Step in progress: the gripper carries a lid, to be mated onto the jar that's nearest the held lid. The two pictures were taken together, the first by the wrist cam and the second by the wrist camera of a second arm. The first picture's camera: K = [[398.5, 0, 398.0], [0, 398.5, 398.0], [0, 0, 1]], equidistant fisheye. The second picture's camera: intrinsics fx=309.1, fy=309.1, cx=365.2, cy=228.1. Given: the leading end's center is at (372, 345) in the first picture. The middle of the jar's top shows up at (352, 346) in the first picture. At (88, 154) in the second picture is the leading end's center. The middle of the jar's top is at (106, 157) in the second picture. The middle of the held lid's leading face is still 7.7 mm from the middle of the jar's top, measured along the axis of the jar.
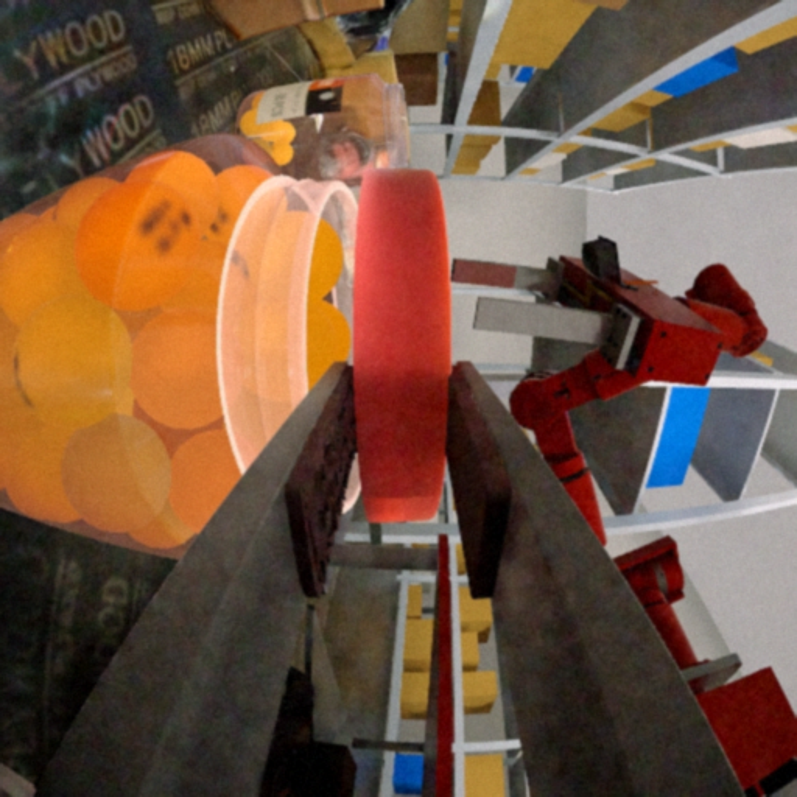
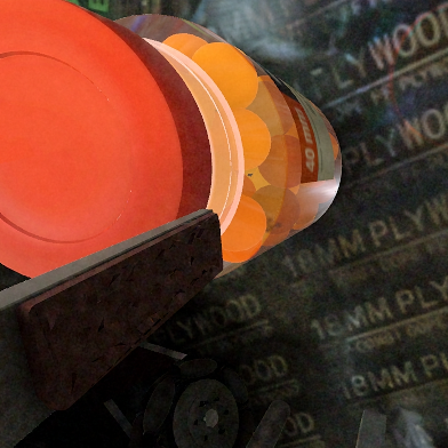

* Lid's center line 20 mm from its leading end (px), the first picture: (426, 345)
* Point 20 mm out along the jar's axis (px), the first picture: (406, 346)
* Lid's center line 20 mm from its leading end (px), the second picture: (45, 154)
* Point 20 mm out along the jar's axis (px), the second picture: (65, 156)
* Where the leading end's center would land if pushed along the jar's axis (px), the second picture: (103, 155)
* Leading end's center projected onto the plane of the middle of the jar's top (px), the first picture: (351, 345)
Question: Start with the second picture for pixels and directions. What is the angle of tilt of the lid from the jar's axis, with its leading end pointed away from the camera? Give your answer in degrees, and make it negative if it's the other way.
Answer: 3.8
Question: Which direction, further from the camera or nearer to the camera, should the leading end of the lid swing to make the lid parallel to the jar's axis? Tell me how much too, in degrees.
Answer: Nearer, 3.8 degrees
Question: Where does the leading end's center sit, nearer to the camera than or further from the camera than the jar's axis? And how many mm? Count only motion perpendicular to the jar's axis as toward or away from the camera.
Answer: Further, 1.8 mm
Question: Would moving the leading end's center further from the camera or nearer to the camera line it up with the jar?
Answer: Nearer
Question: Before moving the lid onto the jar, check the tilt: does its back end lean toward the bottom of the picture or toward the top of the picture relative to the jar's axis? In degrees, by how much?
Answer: Down, 2.2 degrees
